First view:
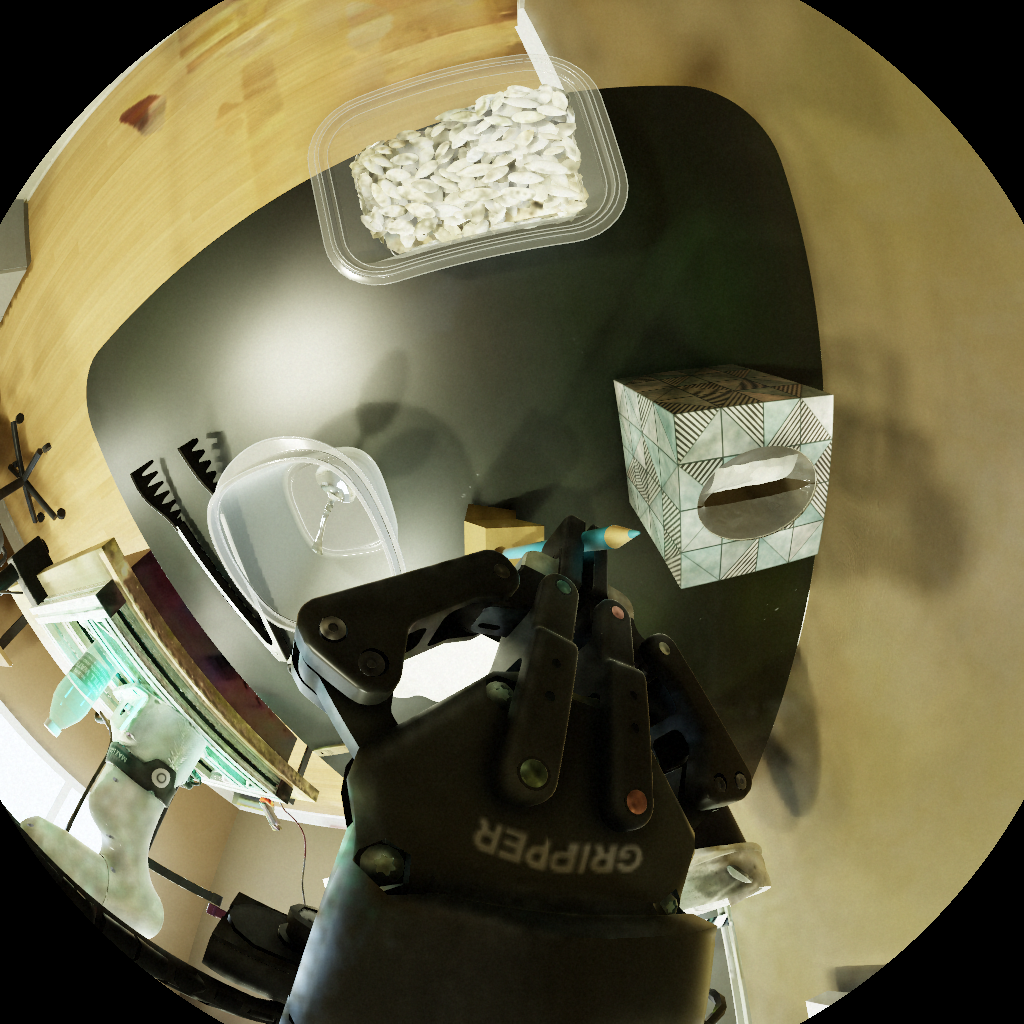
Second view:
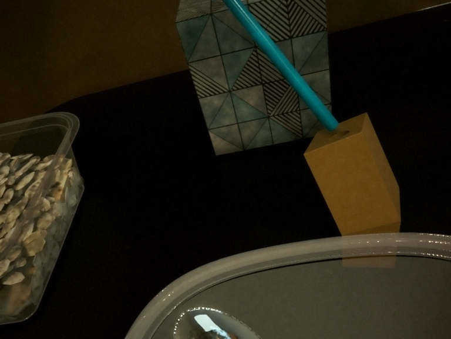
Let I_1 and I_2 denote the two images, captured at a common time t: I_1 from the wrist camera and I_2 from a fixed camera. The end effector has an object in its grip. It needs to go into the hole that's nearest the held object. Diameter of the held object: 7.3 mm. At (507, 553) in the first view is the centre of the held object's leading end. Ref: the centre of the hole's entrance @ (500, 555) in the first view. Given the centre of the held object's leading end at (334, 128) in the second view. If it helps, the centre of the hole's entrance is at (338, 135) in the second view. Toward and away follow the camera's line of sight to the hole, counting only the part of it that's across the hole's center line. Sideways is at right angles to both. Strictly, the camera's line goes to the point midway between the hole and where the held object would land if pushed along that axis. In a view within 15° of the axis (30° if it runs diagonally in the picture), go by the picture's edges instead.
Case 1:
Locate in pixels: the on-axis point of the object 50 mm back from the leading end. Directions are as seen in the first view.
(525, 551)
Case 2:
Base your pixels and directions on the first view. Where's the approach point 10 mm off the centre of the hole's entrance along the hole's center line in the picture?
(505, 557)
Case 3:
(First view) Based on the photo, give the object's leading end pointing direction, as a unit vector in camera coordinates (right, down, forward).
[-0.22, 0.13, 0.97]
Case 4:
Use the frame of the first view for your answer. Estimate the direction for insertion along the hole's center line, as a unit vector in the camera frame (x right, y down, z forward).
[-0.37, -0.07, 0.92]
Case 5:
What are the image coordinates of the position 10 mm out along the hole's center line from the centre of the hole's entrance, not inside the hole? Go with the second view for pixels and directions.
(331, 119)
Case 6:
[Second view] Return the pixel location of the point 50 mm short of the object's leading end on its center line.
(278, 59)
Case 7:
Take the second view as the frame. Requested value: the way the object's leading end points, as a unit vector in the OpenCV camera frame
[0.66, 0.72, 0.19]
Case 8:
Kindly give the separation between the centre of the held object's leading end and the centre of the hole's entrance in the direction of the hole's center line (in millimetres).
4.2 mm
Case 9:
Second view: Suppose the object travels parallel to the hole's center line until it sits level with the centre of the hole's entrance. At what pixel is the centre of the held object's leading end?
(337, 134)
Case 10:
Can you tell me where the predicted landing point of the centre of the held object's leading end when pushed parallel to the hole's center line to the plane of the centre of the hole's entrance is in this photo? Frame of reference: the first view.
(505, 552)
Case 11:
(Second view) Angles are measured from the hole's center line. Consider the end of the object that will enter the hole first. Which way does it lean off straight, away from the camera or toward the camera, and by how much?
Away from the camera, 6°
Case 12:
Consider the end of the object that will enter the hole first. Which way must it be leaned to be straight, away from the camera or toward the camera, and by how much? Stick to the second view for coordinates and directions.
Toward the camera, 6°
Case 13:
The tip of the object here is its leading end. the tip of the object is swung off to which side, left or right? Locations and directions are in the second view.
right
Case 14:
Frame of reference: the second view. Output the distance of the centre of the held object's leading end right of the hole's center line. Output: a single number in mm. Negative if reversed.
-0.6
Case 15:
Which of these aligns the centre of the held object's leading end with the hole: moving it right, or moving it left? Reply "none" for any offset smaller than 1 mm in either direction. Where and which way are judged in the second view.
none
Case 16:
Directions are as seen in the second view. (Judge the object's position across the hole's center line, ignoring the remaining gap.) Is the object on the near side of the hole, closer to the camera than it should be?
No
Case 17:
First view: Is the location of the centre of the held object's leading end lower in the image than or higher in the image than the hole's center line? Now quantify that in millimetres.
higher, 2.6 mm
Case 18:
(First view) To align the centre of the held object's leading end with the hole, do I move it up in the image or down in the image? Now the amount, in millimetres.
down, 2.6 mm
